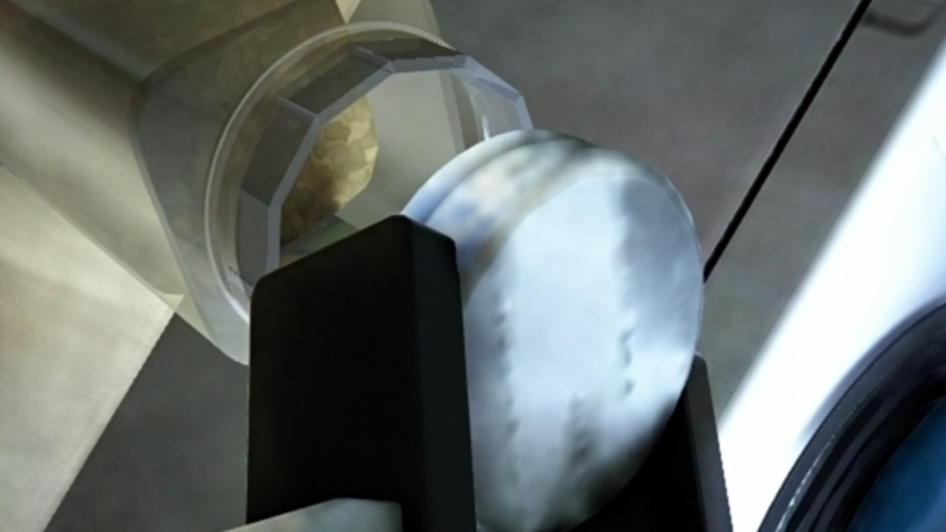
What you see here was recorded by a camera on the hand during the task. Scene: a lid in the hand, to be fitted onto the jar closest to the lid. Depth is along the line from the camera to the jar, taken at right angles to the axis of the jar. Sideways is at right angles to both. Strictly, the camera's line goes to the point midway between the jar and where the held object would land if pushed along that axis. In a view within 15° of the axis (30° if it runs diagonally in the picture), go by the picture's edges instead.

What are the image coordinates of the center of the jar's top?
x=416, y=224

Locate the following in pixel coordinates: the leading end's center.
x=506, y=326

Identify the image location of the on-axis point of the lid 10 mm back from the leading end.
x=571, y=355

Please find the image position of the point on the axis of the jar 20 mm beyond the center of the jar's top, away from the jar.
x=536, y=292

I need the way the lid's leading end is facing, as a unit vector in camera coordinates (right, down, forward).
[-0.68, -0.29, 0.67]

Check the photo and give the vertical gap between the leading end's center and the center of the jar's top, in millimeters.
10.8 mm

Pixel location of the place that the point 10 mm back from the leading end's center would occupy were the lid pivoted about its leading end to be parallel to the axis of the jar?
x=567, y=364

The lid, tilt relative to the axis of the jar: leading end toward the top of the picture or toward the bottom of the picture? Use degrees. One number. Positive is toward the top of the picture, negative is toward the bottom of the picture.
-5

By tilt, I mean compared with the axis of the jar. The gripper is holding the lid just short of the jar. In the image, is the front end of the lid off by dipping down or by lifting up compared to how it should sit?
down

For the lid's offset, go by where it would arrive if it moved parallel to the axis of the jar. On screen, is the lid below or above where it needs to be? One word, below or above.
below

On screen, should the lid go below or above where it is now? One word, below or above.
above

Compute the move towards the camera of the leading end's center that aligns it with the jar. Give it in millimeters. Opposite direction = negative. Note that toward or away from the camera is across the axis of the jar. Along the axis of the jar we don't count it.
9.4

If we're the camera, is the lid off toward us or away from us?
away from us
